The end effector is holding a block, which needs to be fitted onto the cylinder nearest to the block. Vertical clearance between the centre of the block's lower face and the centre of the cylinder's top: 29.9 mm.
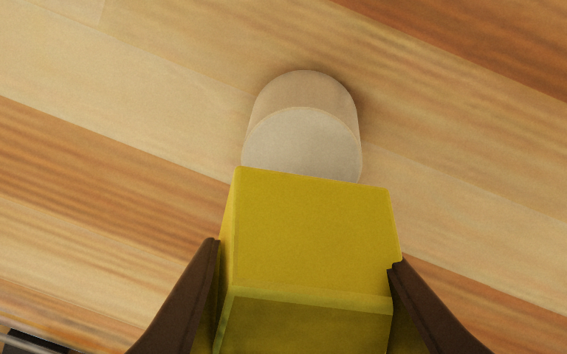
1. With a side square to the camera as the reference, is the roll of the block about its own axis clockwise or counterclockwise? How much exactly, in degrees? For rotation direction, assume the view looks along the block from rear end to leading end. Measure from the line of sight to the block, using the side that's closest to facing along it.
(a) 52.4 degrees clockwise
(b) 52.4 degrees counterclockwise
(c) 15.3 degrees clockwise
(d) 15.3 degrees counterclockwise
c
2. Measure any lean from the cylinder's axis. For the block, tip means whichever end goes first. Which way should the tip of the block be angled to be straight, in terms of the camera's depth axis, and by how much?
Away from the camera, 15.0°
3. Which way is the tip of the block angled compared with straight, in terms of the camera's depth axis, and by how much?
Toward the camera, 15.0°
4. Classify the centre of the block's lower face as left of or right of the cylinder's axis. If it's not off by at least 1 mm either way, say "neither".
neither
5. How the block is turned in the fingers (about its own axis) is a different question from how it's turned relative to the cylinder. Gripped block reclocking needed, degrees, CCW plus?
+11.4°
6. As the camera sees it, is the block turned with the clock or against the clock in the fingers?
with
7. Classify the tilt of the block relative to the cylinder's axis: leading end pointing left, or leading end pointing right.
Left
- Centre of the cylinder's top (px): x=301, y=164
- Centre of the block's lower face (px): x=295, y=228
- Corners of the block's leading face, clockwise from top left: x=235, y=160, x=389, y=184, x=346, y=284, x=211, y=267
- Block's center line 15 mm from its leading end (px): x=298, y=287
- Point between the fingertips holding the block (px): x=290, y=250
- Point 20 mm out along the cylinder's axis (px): x=298, y=204
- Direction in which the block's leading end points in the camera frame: [-0.02, -0.66, 0.75]
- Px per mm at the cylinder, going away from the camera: 3.8
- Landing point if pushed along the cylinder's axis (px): x=300, y=164
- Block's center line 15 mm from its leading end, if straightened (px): x=292, y=270
